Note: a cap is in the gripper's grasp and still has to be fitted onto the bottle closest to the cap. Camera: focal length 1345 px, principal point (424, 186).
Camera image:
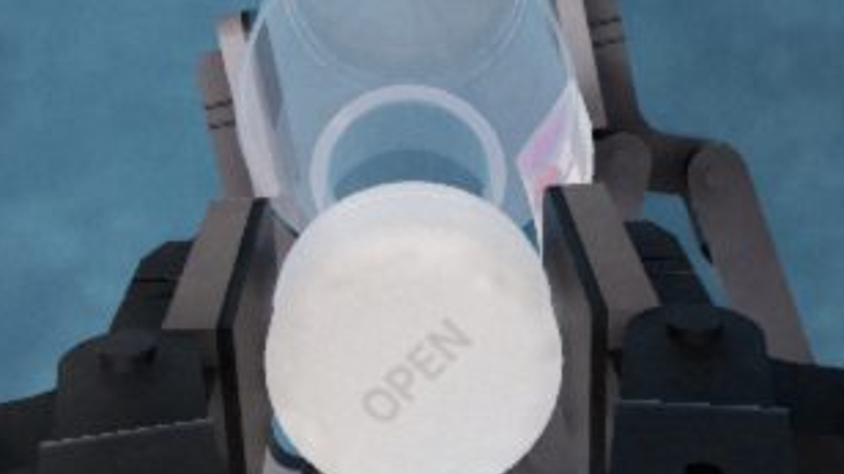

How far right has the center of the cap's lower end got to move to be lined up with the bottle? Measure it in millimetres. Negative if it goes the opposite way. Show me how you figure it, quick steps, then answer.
Leading end at (412, 314), bottle at (409, 181)
Gap along the axis ≈ 48.4 mm
Pushed straight on, it lands at (408, 164)
Its miss has a component of 0.2 px left
Scale that way ≈ 6.5 px/mm
Offset = 0.2 / 6.5 = 0.0 mm
=> 0.0
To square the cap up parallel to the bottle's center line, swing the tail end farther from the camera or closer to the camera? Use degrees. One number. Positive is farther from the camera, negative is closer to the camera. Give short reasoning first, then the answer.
Leading end at (412, 314)
10 mm back along its center line: (413, 346)
If it were straight, that would be at (413, 355)
The difference has a component of 8.8 px closer to the camera
At about 7.73 px/mm, that's 8.8 / 7.73 = 1.1 mm
Its tail end leans asin(1.1 / 10) = 6° that way, so its leading end points farther from the camera
=> 6
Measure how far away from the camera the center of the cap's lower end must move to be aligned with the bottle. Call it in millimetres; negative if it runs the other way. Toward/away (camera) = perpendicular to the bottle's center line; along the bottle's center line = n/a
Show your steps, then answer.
Leading end at (412, 314), bottle at (409, 181)
Gap along the axis ≈ 48.4 mm
Pushed straight on, it lands at (408, 164)
Its miss has a component of 16.8 px closer to the camera
Scale that way ≈ 6.02 px/mm
Offset = 16.8 / 6.02 = 2.8 mm
=> 2.8
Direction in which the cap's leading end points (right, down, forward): [-0.02, -0.28, 0.96]
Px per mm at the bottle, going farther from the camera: 6.0
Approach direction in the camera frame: [-0.02, -0.39, 0.92]
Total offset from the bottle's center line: 2.8 mm
